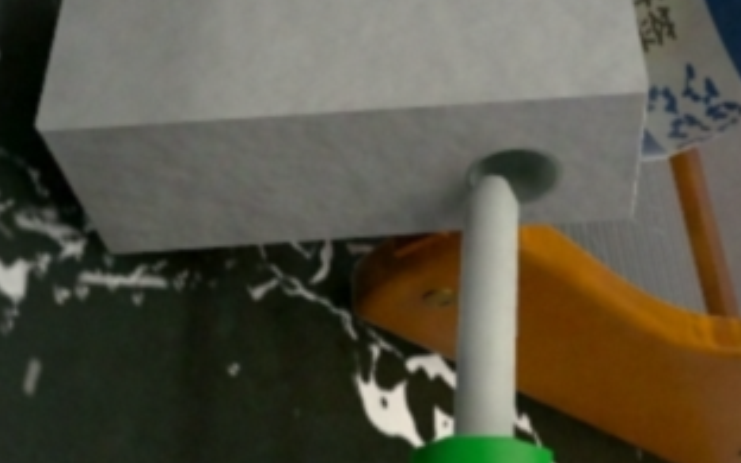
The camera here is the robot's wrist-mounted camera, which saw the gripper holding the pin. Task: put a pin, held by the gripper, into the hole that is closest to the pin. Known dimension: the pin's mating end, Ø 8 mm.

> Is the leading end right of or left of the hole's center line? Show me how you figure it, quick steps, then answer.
Leading end at (491, 182), hole at (514, 176)
Gap along the axis ≈ 0.6 mm
Pushed straight in, it lands at (491, 179)
Its miss has a component of 22.5 px left
Scale that way ≈ 6.71 px/mm
Offset = 22.5 / 6.71 = 3.4 mm
Final answer: left

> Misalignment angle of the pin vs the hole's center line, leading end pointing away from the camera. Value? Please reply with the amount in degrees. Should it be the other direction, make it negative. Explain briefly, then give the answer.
If it were straight, the pin would be seen about 53° from end-on
It's seen about 58° from end-on
Its tail end leans 58 - 53 = 5° away from the camera, so its leading end points towards the camera
Final answer: -5

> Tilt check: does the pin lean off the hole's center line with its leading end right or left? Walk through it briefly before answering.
Leading end at (491, 182)
30 mm back along its center line: (485, 369)
If it were straight, that would be at (505, 360)
The difference has a component of 21.2 px left
At about 7.43 px/mm, that's 21.2 / 7.43 = 2.9 mm
Its tail end leans asin(2.9 / 30) = 6° that way, so its leading end points right
Final answer: right

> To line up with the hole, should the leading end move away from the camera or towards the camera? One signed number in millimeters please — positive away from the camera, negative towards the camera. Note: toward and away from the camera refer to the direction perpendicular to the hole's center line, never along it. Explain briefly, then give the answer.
Leading end at (491, 182), hole at (514, 176)
Gap along the axis ≈ 0.6 mm
Pushed straight in, it lands at (491, 179)
Its miss has a component of 0.4 px away from the camera
Scale that way ≈ 4.1 px/mm
Offset = 0.4 / 4.1 = 0.1 mm
Final answer: -0.1

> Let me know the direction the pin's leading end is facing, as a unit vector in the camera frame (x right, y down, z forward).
[0.02, -0.88, 0.48]

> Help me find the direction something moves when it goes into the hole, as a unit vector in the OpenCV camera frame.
[-0.07, -0.83, 0.55]
